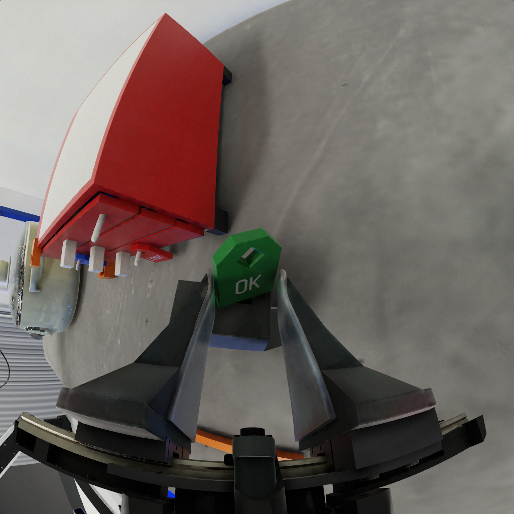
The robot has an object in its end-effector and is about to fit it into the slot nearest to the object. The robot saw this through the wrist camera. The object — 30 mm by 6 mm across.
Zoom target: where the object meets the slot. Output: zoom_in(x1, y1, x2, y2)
zoom_in(130, 190, 320, 380)
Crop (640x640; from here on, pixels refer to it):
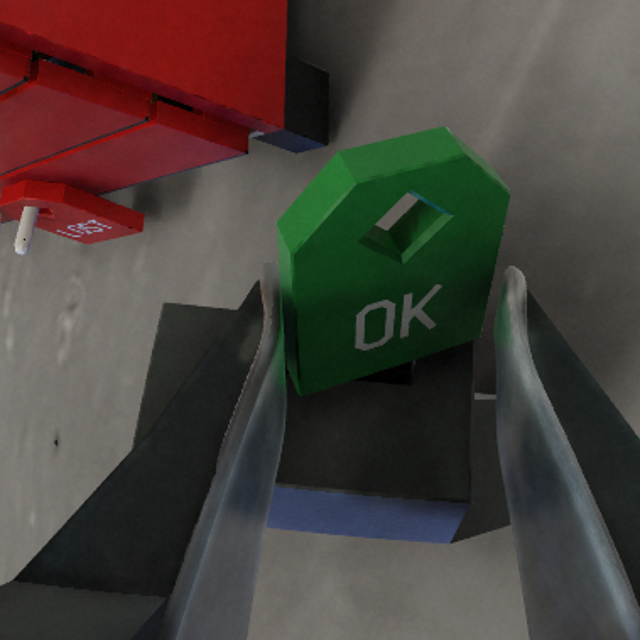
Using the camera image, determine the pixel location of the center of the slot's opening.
(316, 356)
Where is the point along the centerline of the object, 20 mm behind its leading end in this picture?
(392, 265)
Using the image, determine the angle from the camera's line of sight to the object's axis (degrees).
36
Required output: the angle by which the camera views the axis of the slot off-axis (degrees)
24
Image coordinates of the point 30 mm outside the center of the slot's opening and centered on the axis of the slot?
(308, 258)
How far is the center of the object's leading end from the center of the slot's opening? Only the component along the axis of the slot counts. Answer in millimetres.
5 mm
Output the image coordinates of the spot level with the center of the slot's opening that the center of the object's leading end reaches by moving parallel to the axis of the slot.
(384, 366)
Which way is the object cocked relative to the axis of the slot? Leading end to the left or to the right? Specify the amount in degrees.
1 deg left
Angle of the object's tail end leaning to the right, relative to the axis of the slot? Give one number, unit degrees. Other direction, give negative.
1
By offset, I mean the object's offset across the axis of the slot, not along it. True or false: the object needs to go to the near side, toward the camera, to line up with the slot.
False
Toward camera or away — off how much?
2 mm toward the camera.
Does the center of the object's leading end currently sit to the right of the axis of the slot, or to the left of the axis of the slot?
Right
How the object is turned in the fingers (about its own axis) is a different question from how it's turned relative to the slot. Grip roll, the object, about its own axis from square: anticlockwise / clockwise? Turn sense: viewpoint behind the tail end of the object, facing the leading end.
Anticlockwise
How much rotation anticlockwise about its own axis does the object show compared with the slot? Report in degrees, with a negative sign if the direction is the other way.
28
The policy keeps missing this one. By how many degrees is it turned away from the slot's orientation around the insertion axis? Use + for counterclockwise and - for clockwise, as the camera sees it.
28°
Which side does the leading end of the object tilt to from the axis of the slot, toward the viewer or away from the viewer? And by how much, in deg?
11 deg toward
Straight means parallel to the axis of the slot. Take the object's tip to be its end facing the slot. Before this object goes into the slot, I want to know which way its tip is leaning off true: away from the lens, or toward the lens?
Toward the lens
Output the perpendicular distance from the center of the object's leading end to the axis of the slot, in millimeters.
11
